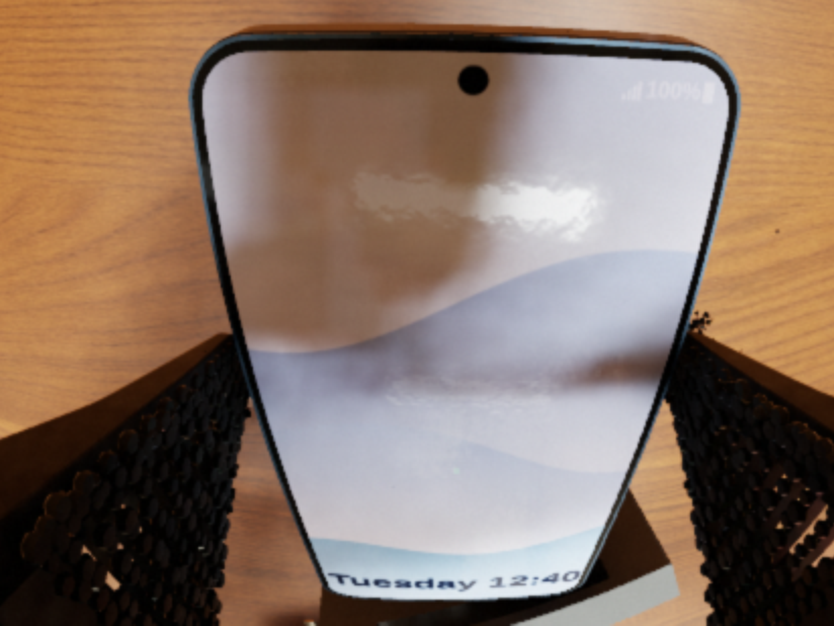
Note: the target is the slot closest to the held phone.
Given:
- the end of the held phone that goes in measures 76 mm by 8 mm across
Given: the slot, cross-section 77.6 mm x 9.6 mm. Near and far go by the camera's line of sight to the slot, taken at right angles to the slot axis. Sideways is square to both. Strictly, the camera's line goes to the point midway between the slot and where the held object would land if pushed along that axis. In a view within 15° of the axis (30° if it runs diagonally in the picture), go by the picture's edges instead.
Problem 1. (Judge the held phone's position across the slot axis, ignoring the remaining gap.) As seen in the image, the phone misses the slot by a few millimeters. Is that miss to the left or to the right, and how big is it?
To the left, 5.2 mm
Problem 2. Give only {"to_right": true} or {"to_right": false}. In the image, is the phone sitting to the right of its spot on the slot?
{"to_right": false}
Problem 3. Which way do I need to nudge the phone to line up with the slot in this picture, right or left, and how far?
Right, 5.2 mm
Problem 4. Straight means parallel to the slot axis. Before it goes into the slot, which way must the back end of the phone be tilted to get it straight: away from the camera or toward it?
The back end must be tilted 19.9° away from the camera.
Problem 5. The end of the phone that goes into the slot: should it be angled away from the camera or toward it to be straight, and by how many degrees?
Toward the camera, 19.9°
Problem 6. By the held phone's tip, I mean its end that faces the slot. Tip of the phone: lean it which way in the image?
Right
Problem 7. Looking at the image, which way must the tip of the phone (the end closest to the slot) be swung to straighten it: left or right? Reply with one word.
right
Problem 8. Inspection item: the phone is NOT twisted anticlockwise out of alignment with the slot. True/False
True
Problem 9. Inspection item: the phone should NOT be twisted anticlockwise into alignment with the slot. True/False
False
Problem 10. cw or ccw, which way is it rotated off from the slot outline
cw
